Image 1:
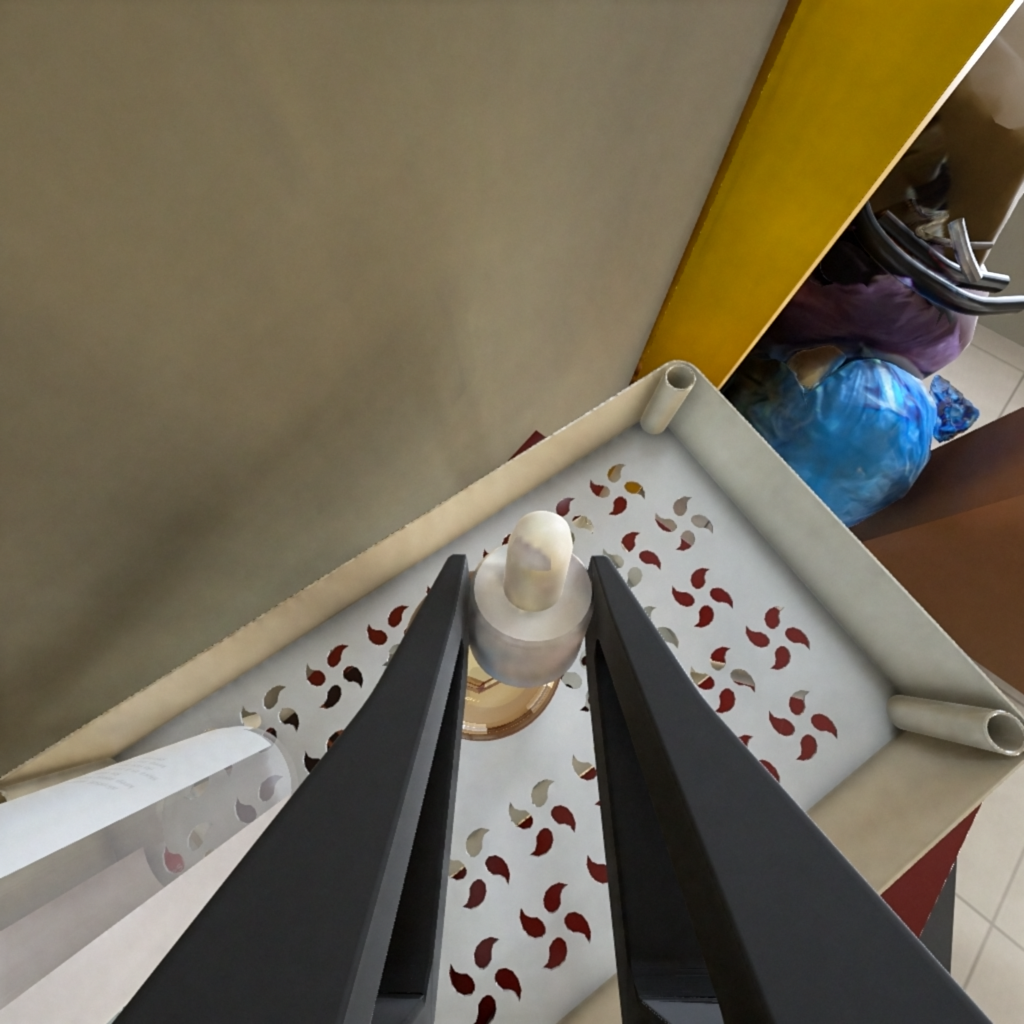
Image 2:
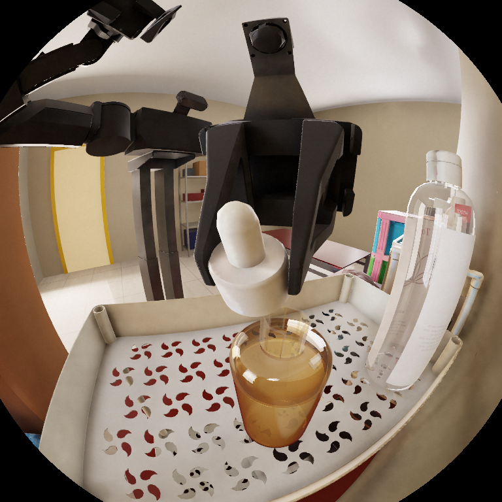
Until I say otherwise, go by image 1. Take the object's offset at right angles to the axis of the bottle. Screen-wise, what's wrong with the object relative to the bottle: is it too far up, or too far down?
It's too far up on the screen.

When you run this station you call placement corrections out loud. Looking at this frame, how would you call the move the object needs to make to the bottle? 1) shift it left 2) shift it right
1

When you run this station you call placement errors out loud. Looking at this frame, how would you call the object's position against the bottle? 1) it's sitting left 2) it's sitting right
2

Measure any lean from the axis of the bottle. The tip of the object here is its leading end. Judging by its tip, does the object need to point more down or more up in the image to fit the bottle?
up
